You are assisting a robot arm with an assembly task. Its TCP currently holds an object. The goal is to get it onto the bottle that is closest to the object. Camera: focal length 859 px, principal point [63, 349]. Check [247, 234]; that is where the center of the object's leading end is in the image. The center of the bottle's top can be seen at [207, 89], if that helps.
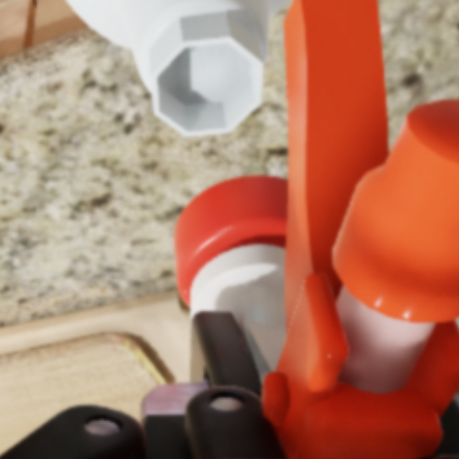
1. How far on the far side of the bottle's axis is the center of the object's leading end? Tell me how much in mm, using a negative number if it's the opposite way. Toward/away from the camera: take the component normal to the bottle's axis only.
17.4

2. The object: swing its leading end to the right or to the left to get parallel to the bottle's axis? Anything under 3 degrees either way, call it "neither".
neither
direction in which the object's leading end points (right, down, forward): [0.03, -0.75, 0.66]

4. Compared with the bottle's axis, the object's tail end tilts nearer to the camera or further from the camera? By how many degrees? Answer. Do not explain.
nearer, 1 degree
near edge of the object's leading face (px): [239, 176]
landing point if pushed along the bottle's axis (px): [233, 145]
